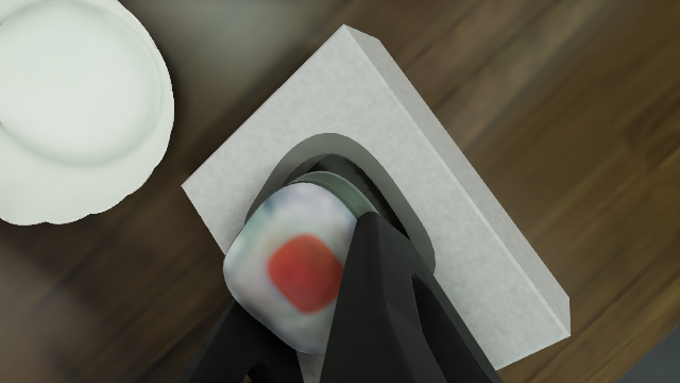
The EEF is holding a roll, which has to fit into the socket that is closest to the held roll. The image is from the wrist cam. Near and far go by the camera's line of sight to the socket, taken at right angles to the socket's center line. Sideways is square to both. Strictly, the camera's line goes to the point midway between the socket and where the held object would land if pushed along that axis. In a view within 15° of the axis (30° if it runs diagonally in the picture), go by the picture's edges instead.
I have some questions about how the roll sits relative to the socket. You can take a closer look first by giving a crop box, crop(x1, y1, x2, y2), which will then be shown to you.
crop(250, 23, 610, 383)
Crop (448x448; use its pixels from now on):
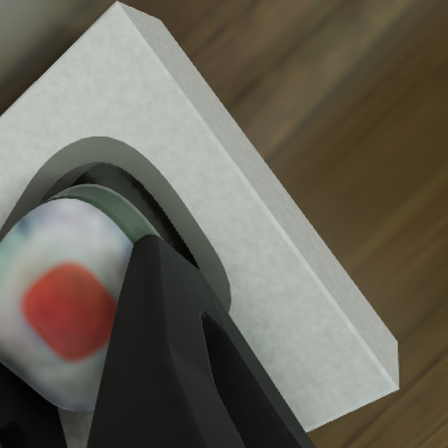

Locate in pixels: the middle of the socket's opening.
[100, 270]

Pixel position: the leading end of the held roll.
[94, 284]

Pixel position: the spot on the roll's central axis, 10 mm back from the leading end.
[76, 304]

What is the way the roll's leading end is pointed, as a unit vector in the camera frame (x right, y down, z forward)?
[0.27, -0.21, 0.94]

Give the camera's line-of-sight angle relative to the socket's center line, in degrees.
30

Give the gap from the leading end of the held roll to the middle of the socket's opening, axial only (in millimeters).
6

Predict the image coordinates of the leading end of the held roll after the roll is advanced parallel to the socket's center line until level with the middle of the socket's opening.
[107, 277]

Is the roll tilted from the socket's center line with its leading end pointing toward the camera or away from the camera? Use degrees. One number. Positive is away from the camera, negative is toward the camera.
6

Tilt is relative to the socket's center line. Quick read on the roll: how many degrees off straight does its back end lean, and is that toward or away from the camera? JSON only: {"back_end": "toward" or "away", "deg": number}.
{"back_end": "toward", "deg": 6}

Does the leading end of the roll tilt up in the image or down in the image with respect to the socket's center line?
Up

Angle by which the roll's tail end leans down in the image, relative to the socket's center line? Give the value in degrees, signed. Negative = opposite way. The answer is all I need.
8
